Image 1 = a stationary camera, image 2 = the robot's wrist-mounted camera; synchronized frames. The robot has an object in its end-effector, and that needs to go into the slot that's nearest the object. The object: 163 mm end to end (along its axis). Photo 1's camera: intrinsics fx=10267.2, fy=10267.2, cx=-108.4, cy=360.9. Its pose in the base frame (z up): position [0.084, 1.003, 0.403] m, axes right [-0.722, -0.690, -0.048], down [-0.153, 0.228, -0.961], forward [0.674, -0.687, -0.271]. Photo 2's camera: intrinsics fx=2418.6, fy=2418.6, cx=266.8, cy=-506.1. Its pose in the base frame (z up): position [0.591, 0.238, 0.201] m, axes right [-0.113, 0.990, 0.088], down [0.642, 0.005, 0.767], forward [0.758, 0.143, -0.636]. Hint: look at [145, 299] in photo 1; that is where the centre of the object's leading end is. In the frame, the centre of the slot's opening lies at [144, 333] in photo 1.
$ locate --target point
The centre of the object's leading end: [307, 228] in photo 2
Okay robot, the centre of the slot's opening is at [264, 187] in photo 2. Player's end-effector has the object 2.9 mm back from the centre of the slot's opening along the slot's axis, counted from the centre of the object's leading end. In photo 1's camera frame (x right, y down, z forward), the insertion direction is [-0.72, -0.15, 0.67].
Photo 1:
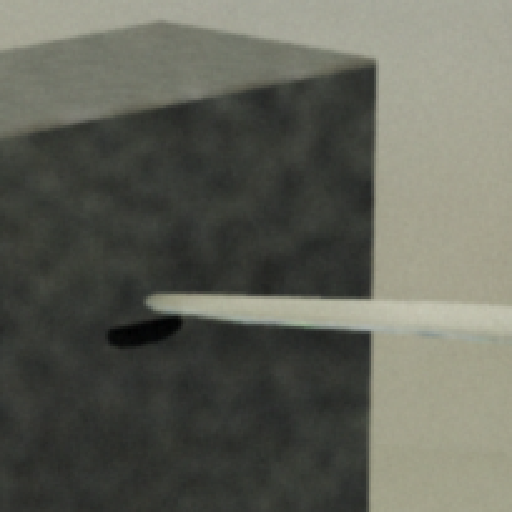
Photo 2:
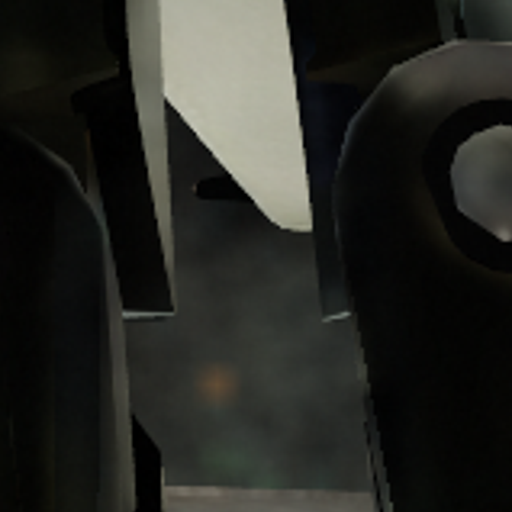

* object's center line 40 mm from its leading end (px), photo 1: [489, 340]
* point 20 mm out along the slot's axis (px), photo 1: [291, 363]
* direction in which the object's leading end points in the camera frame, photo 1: [-0.84, -0.11, 0.53]
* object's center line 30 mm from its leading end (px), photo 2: [277, 53]
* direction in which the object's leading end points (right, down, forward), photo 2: [0.08, 0.63, 0.77]
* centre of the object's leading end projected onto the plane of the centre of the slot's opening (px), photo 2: [302, 243]
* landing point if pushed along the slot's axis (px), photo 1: [125, 295]

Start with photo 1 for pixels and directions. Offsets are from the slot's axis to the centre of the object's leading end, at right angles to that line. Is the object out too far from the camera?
No

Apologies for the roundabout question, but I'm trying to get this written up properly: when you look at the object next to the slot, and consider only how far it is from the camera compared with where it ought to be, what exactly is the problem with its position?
It's too close to the camera

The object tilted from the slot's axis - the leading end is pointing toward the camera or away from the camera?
toward

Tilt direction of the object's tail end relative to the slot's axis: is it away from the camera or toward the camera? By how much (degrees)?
away, 10°

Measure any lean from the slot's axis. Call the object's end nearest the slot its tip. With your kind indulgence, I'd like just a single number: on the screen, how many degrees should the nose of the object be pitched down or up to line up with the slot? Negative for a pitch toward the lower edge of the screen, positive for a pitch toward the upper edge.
+4°

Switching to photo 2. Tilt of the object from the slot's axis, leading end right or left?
right

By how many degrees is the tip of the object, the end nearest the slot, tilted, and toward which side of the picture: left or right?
10° to the right
